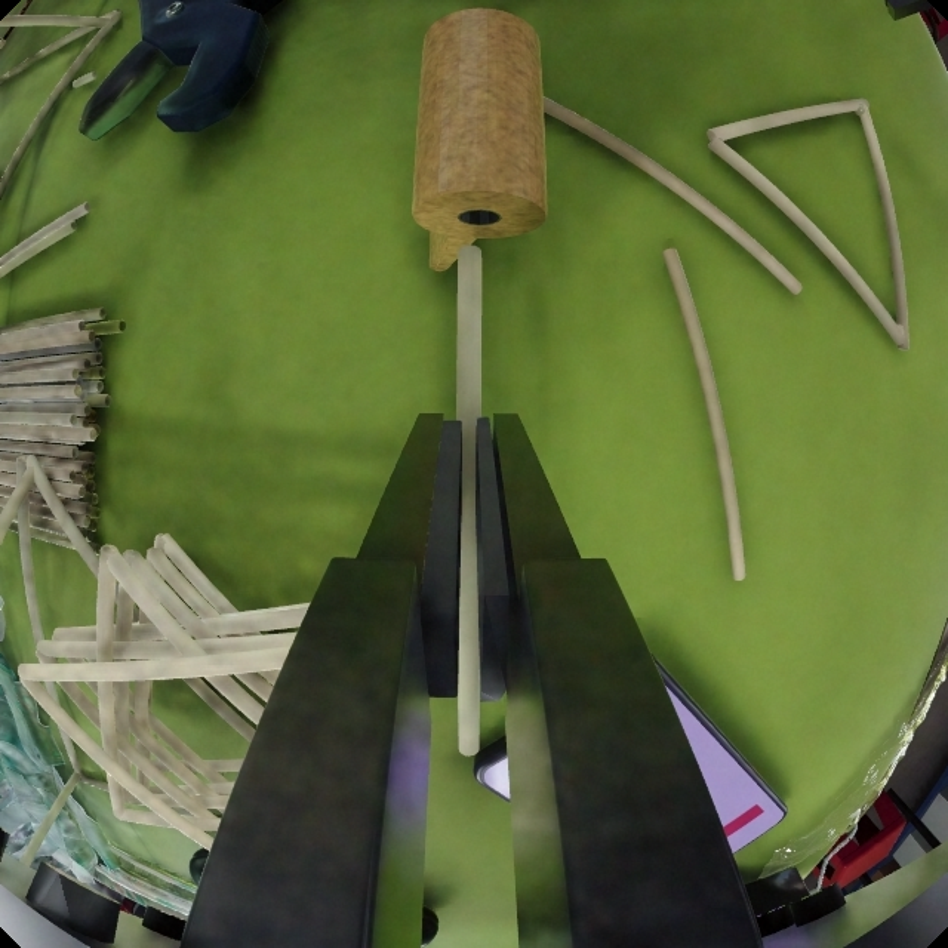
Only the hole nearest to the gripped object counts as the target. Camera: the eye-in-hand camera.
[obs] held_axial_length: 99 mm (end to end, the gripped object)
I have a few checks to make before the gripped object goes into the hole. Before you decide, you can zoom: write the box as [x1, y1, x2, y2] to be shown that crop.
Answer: [310, 180, 590, 460]
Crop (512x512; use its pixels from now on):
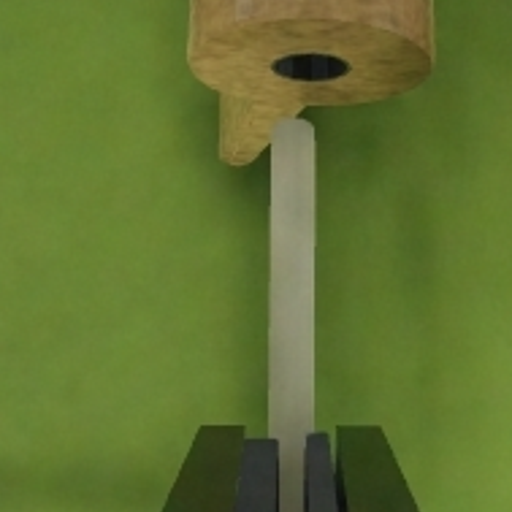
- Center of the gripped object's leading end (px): [293, 124]
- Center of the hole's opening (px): [311, 67]
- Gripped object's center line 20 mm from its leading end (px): [292, 317]
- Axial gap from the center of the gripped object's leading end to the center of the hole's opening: 4.9 mm
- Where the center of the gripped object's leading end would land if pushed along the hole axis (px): [293, 79]

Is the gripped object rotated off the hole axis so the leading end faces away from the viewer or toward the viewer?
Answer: Away

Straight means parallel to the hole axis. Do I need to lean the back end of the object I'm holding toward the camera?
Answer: No.

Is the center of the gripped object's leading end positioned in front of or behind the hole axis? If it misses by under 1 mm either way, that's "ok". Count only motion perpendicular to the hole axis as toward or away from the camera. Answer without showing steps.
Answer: Behind

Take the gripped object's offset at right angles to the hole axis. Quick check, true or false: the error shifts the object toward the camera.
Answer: False

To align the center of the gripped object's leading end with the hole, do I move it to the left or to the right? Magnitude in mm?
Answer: 1.7 mm right

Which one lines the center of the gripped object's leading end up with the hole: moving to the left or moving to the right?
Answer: Right
